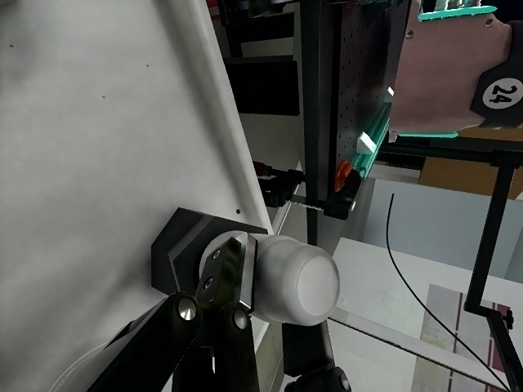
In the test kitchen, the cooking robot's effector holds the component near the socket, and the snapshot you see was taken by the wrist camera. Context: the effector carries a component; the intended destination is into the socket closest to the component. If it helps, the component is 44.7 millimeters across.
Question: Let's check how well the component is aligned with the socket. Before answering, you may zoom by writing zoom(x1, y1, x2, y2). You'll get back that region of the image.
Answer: zoom(170, 190, 360, 380)
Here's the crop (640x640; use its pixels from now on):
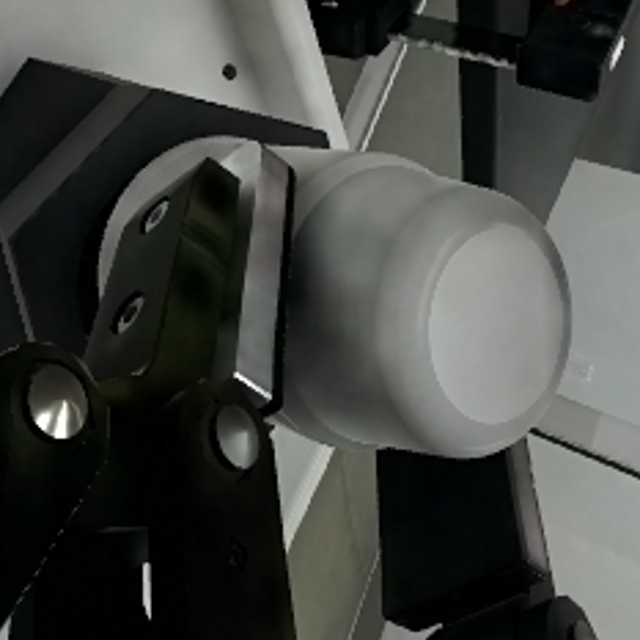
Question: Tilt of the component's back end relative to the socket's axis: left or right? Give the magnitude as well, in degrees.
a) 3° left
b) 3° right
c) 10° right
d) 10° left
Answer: c
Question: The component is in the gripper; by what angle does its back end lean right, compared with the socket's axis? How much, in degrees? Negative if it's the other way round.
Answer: 10
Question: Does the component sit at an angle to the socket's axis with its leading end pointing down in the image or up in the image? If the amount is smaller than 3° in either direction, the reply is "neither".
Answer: down
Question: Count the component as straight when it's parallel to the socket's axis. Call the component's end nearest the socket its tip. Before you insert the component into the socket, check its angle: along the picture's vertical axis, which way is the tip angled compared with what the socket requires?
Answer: Down
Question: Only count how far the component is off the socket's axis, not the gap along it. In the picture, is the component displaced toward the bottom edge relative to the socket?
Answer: No
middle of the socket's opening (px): (204, 275)
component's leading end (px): (216, 262)
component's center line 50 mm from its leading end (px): (389, 300)
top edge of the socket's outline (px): (204, 149)
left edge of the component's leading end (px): (95, 276)
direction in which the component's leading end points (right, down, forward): [-0.54, 0.12, 0.83]
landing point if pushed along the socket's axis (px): (209, 258)
